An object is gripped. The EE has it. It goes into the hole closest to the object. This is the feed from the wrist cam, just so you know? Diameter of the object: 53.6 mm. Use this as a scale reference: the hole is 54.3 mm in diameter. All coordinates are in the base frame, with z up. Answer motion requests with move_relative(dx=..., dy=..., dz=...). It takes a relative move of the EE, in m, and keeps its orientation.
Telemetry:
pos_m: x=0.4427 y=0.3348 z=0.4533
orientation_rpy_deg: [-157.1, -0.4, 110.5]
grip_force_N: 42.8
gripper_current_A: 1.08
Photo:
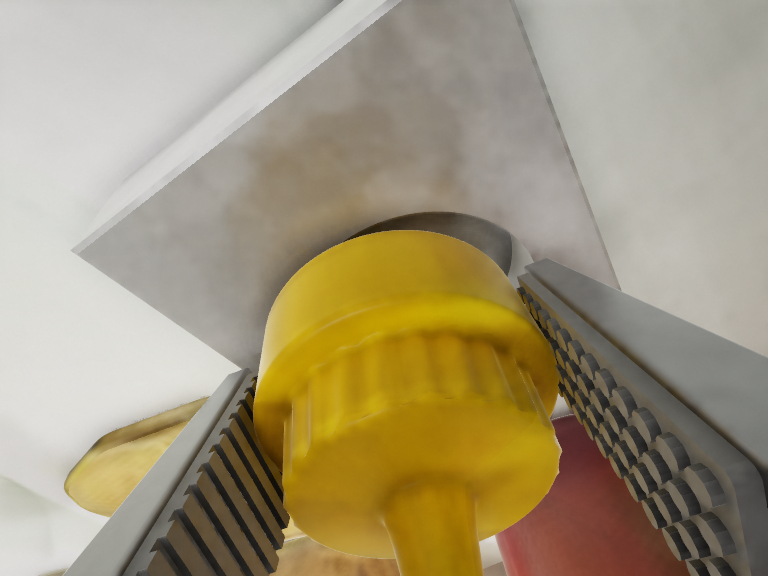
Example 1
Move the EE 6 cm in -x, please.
move_relative(dx=-0.0600, dy=0.0000, dz=0.0000)
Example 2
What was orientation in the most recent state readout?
[-157.1, -0.4, 110.5]
